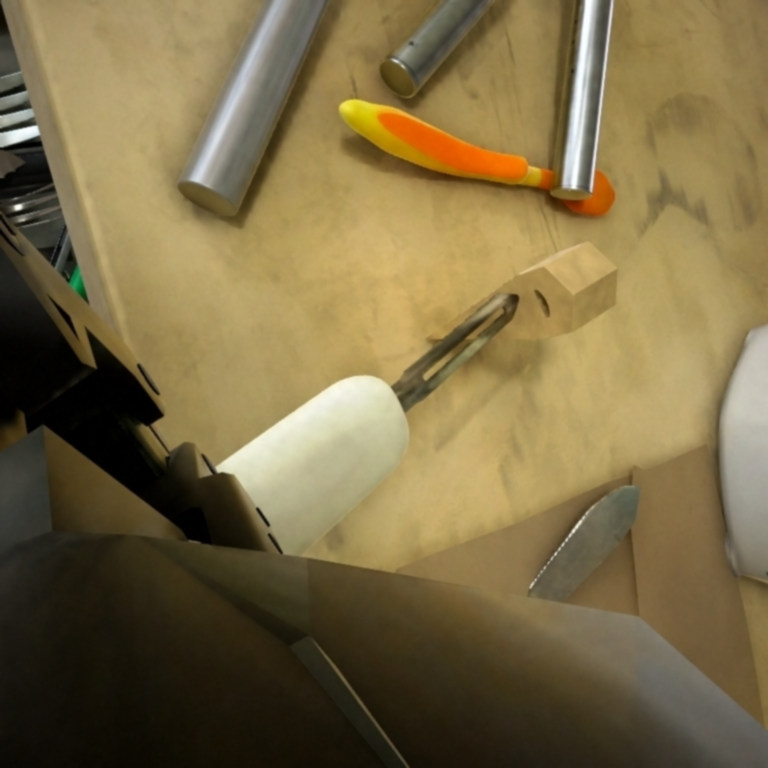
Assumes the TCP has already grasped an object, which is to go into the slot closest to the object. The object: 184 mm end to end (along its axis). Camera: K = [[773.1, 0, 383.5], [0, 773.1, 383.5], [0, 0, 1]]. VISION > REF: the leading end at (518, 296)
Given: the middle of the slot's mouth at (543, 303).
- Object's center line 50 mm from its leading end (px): (426, 370)
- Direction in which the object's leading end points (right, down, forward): [0.63, -0.49, 0.60]
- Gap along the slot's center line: 6.9 mm
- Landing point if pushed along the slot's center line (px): (531, 288)
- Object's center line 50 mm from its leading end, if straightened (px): (406, 360)
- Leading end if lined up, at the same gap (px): (530, 311)
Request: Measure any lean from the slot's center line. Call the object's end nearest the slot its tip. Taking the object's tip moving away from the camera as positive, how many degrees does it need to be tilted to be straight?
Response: -6°
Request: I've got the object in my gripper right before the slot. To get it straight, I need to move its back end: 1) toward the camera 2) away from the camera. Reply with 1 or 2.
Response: 2
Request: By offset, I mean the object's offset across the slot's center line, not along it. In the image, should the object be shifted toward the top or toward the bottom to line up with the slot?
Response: Toward the bottom
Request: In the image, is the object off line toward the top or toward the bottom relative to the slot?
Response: Toward the top
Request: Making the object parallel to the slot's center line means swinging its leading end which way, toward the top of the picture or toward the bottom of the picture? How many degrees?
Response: Down, 6°
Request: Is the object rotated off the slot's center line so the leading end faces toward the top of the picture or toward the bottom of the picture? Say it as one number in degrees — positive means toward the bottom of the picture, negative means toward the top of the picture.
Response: -6
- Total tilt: 9°
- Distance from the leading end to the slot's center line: 6.3 mm
